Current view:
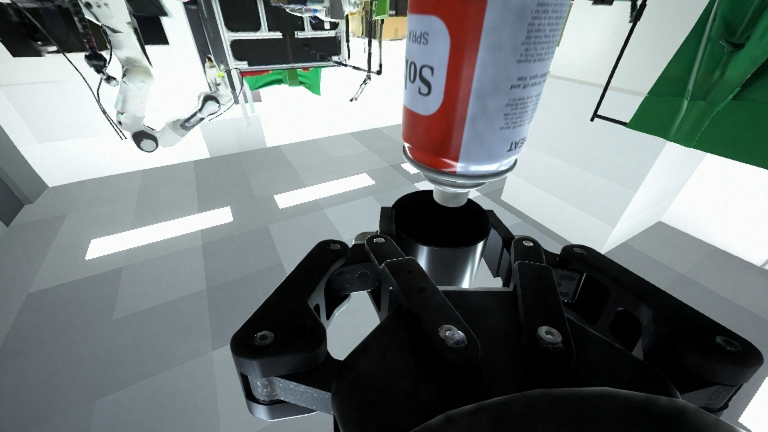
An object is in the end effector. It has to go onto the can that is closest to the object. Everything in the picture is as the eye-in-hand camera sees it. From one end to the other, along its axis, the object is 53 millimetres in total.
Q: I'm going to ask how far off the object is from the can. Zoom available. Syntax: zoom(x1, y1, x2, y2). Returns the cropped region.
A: zoom(350, 160, 510, 320)
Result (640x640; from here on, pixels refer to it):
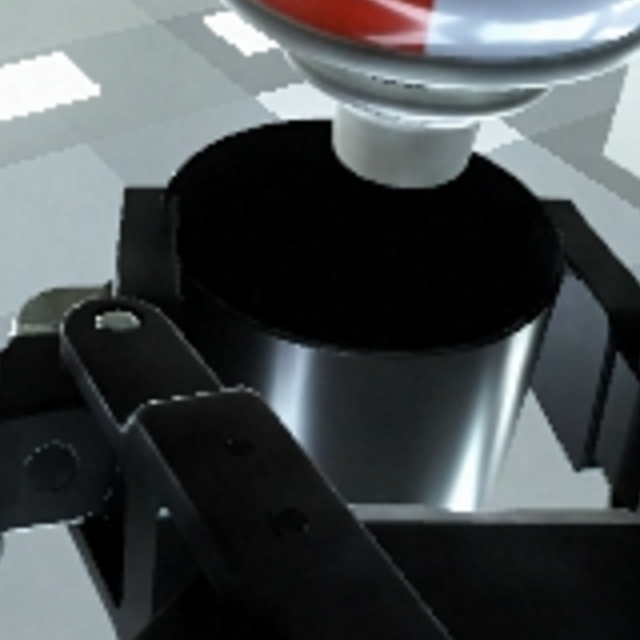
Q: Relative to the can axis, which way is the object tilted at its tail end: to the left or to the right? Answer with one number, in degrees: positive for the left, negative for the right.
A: 0
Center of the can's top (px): (399,154)
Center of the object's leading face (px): (358,220)
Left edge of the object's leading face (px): (164,188)
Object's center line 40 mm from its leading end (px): (324,433)
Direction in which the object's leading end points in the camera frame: [0.02, -0.81, -0.59]
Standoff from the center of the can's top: 11 mm
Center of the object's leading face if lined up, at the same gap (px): (387,223)
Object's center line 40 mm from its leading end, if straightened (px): (324,433)
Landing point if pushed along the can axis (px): (369,151)
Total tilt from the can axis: 0 deg
